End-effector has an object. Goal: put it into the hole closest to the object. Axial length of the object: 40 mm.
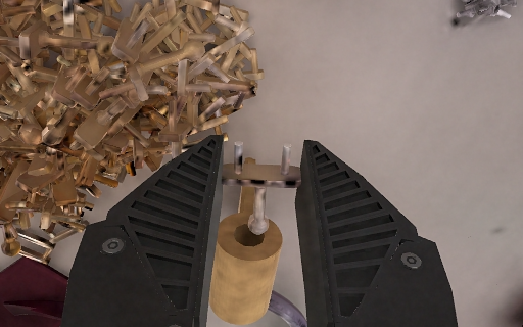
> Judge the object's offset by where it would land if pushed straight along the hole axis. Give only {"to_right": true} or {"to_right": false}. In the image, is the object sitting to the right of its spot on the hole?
{"to_right": true}

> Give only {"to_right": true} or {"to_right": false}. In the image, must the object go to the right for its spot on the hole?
{"to_right": false}

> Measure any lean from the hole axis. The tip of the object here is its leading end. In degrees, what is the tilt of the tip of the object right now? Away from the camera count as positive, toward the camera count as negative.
+4°

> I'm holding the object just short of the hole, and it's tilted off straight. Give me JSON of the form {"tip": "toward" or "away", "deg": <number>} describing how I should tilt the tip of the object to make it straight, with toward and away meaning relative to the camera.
{"tip": "toward", "deg": 4}

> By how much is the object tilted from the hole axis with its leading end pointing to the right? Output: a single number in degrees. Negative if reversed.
4

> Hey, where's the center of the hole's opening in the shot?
(249, 235)

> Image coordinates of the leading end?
(258, 230)

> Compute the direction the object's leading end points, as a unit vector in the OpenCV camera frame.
[-0.04, 0.77, 0.64]

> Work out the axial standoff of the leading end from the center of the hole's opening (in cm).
0.2 cm

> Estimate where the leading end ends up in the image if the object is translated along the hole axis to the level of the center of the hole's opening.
(257, 235)

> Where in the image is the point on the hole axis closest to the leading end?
(249, 230)

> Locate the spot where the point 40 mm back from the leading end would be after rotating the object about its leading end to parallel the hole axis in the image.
(273, 139)
